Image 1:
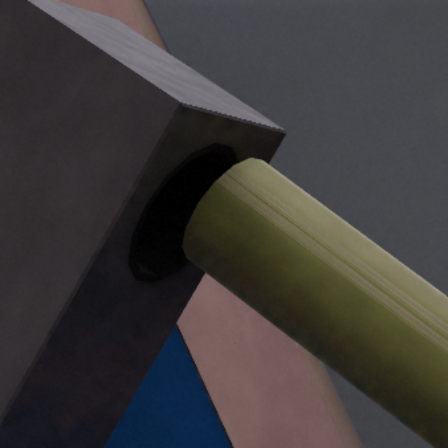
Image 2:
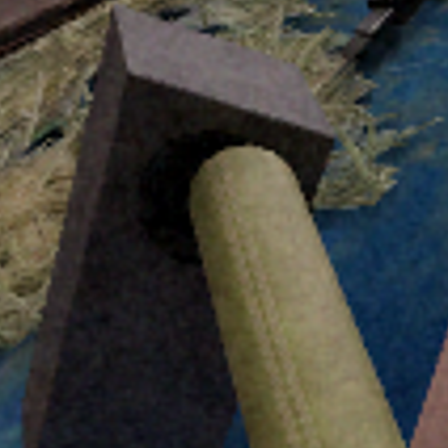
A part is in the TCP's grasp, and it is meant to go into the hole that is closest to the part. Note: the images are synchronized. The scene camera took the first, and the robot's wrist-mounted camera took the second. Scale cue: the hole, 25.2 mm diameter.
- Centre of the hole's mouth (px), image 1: [184, 213]
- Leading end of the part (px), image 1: [224, 209]
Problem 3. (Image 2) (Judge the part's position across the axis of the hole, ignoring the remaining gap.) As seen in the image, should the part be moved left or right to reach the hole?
Left
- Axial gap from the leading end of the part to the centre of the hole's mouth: 3.9 mm
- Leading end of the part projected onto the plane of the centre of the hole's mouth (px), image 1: [208, 198]
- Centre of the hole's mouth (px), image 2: [210, 201]
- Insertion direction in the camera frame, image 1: [-0.70, -0.52, 0.48]
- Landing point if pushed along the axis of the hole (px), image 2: [241, 190]
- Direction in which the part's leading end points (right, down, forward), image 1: [-0.69, -0.57, 0.45]
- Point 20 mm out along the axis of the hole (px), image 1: [270, 273]
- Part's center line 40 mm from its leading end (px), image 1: [397, 339]
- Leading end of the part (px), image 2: [244, 199]
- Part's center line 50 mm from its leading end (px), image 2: [292, 344]
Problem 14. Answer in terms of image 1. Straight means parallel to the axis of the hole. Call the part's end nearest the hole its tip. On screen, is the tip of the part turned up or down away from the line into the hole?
up
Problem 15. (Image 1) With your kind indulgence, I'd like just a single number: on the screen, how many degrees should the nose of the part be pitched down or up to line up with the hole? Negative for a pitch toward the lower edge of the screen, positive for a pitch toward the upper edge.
-2°
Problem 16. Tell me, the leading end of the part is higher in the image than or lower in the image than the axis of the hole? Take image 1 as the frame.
Higher
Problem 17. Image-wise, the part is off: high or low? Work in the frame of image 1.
High
